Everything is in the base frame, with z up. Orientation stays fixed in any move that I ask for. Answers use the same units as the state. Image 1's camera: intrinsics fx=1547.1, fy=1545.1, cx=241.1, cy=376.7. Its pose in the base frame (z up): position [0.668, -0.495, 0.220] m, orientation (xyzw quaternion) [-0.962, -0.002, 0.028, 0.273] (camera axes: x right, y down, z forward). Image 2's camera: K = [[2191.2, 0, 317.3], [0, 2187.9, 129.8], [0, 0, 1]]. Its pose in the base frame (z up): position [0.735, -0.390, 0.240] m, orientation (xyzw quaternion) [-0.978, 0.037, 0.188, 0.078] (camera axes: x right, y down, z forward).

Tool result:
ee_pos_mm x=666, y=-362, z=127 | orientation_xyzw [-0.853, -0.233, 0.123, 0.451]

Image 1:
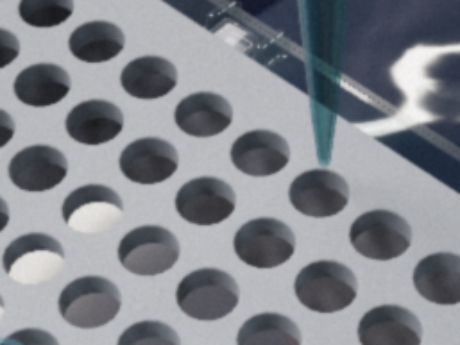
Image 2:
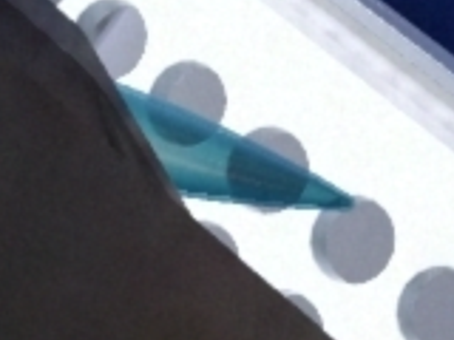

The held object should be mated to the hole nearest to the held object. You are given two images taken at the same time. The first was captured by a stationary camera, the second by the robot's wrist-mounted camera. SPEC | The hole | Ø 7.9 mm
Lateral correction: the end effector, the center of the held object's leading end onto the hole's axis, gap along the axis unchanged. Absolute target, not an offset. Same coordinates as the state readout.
x=665, y=-365, z=127
